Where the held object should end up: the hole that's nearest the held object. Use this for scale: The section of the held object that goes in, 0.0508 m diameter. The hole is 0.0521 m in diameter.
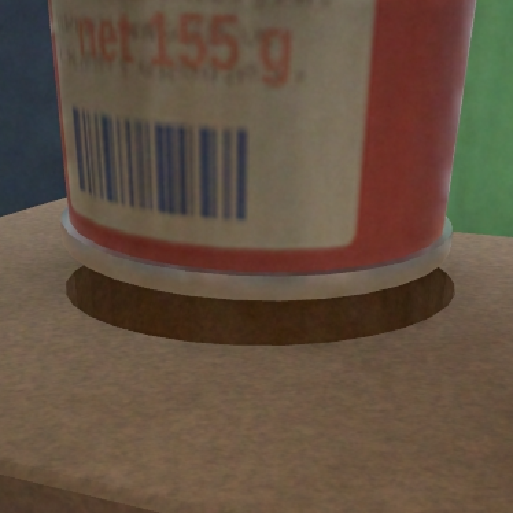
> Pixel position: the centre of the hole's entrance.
(260, 277)
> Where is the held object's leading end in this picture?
(257, 233)
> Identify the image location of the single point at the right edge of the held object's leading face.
(446, 238)
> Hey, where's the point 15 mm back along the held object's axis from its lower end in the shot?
(259, 114)
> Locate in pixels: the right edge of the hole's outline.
(451, 277)
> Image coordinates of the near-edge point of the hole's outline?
(260, 345)
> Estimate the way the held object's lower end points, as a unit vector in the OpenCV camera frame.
[-0.03, 0.86, 0.51]
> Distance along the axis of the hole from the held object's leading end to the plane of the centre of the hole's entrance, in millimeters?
5.8 mm
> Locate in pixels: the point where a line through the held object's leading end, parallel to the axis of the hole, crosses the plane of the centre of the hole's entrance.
(257, 276)
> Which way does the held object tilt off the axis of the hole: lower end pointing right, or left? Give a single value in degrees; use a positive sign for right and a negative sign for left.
-1
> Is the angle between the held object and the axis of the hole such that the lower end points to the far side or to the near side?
Far side
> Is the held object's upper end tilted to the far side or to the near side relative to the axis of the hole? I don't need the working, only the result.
Near side
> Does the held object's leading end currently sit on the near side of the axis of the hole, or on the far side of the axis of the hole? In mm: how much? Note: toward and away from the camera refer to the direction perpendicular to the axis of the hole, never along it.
0.6 mm to the far side
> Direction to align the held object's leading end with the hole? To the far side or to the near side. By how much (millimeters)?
0.6 mm to the near side
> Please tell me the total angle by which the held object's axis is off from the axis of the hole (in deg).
3
